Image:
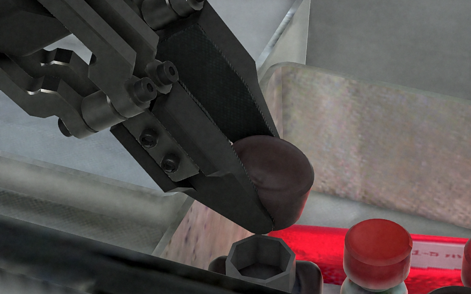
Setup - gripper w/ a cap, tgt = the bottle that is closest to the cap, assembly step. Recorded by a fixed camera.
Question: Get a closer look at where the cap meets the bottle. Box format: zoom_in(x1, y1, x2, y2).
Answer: zoom_in(170, 114, 350, 294)
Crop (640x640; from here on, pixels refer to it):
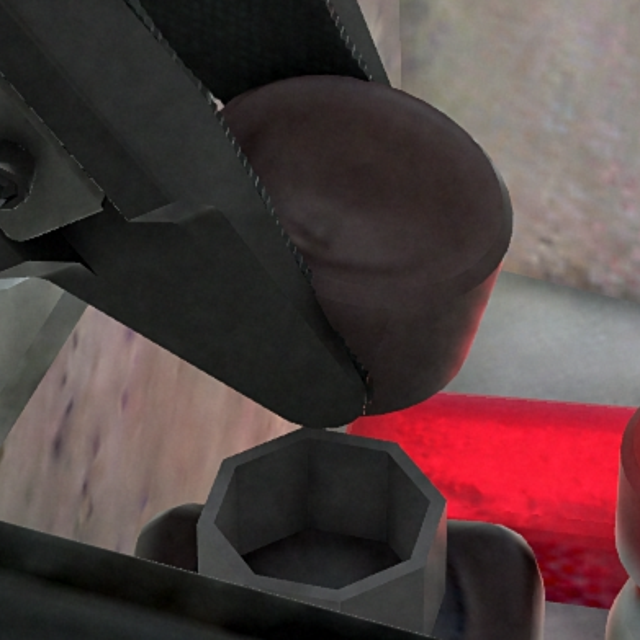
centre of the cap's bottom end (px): (317, 302)
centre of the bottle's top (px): (322, 512)
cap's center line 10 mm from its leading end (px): (345, 223)
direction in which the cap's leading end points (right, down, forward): [-0.23, 0.70, 0.68]

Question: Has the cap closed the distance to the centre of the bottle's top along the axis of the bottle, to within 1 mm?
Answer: no
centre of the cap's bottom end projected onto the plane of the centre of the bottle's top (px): (319, 510)

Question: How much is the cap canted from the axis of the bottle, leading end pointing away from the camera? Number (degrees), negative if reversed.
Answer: 4

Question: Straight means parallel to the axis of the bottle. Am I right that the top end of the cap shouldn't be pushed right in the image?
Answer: Yes

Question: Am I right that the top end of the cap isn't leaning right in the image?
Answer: No

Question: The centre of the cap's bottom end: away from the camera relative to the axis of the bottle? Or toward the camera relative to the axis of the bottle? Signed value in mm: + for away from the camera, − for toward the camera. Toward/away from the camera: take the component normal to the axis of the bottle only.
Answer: 0.3

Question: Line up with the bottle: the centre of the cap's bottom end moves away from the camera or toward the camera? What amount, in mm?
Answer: 0.3 mm toward
